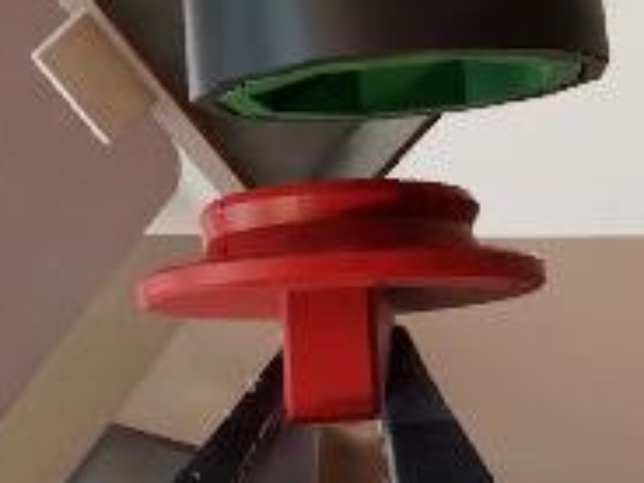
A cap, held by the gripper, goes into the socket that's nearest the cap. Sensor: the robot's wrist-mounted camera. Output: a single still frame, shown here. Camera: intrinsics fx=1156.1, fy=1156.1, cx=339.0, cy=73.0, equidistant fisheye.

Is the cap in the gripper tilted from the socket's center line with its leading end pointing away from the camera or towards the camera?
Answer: Away
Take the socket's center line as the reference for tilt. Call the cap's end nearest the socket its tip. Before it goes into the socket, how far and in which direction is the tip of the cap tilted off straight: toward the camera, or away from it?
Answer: 7° away from the camera
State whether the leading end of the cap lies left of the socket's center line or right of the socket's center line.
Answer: Left
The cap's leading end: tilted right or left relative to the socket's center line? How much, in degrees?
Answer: Right, 1 deg
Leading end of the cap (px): x=338, y=206
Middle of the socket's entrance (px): x=401, y=91
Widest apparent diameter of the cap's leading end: 281 px
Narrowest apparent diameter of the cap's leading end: 50 px
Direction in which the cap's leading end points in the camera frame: [-0.05, -0.96, 0.29]
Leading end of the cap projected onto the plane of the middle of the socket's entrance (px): x=329, y=97
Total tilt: 7 deg
